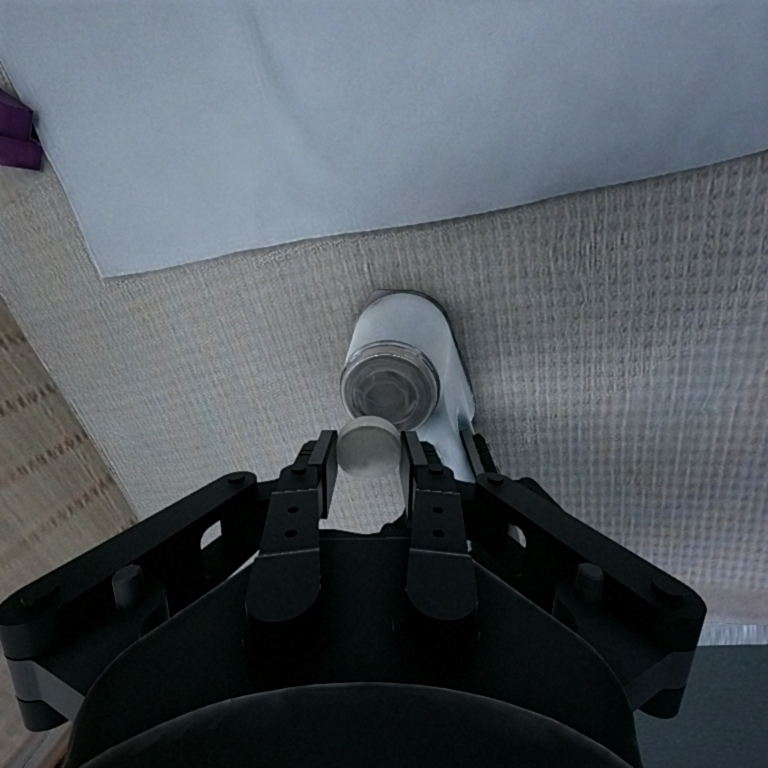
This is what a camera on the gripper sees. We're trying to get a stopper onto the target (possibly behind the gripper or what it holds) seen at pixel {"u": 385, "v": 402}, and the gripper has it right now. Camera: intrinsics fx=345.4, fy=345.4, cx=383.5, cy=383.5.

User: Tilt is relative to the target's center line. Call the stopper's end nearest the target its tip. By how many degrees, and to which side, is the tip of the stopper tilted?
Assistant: 9.7° to the left

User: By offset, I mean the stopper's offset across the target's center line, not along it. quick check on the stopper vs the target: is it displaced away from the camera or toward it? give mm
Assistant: away from the camera, 11.9 mm

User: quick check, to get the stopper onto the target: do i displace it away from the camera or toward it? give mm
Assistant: toward the camera, 11.9 mm

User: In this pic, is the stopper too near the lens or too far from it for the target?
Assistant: Too far

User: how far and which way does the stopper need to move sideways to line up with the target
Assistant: 1.7 mm right

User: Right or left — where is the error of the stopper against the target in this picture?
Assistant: Left
